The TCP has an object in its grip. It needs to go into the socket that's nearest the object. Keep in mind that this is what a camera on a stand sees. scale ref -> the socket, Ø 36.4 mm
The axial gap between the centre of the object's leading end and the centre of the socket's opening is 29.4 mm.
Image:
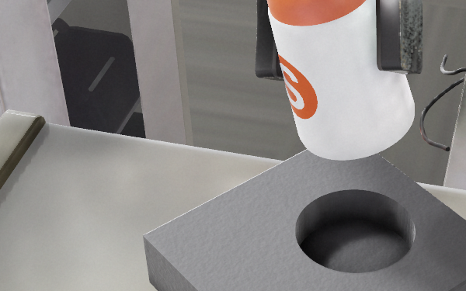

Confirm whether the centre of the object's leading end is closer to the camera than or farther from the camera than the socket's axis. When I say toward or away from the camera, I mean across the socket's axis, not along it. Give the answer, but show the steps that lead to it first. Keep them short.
Lower end at (357, 122), socket at (354, 229)
Gap along the axis ≈ 29.4 mm
Pushed straight in, it lands at (355, 195)
Its miss has a component of 33.8 px farther from the camera
Scale that way ≈ 2.22 px/mm
Offset = 33.8 / 2.22 = 15.2 mm
Answer: farther
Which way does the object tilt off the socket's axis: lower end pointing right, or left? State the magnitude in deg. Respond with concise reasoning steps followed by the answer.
Lower end at (357, 122)
30 mm back along its center line: (333, 40)
If it were straight, that would be at (359, 39)
The difference has a component of 25.3 px left
At about 3.58 px/mm, that's 25.3 / 3.58 = 7.1 mm
Its upper end leans asin(7.1 / 30) = 14° that way, so its lower end points right
Answer: 14 deg right
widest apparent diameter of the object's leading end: 118 px
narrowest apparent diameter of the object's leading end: 70 px
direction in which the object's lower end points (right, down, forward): [0.27, 0.74, 0.62]
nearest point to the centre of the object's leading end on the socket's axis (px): (356, 156)
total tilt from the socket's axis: 14 deg
